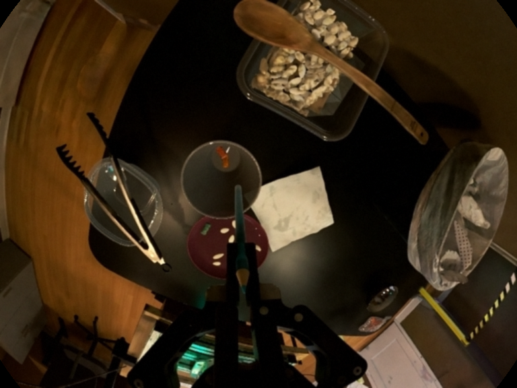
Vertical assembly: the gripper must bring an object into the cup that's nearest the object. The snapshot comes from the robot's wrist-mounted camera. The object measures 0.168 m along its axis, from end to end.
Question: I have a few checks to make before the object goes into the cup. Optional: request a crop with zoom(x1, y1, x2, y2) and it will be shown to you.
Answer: zoom(150, 140, 330, 320)
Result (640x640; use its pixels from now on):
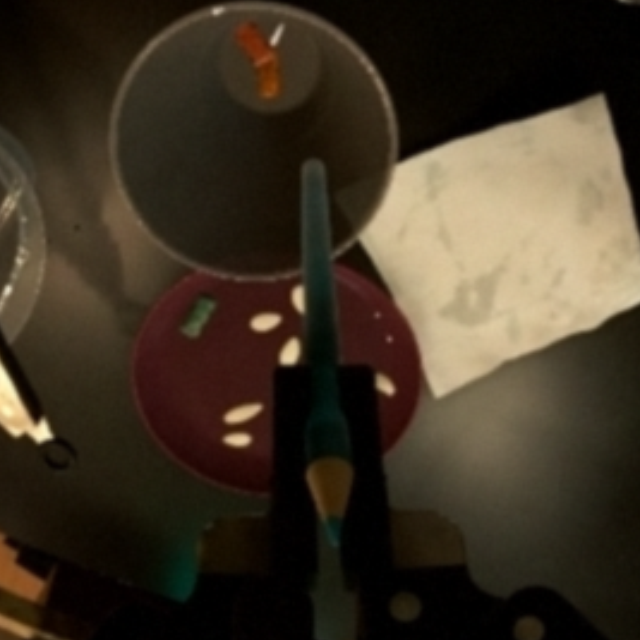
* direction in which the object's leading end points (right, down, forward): [-0.10, -0.34, 0.94]
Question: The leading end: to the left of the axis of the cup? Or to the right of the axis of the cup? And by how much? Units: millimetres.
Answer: right, 21 mm
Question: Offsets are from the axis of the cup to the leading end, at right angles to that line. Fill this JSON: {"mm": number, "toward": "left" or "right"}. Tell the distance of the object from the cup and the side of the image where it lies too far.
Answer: {"mm": 21, "toward": "right"}
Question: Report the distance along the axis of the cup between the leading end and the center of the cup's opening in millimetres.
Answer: Unclear from this far: roughly 0 to 10 mm. A closer look would settle it.
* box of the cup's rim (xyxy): [115, 8, 390, 275]
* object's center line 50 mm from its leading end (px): (315, 224)
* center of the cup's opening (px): (251, 148)
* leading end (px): (313, 168)
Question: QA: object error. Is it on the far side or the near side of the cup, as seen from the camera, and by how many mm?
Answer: Far side, 6 mm
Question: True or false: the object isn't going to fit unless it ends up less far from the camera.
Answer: True
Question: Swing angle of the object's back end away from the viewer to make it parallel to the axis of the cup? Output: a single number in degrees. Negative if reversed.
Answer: -1
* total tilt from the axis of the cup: 1°
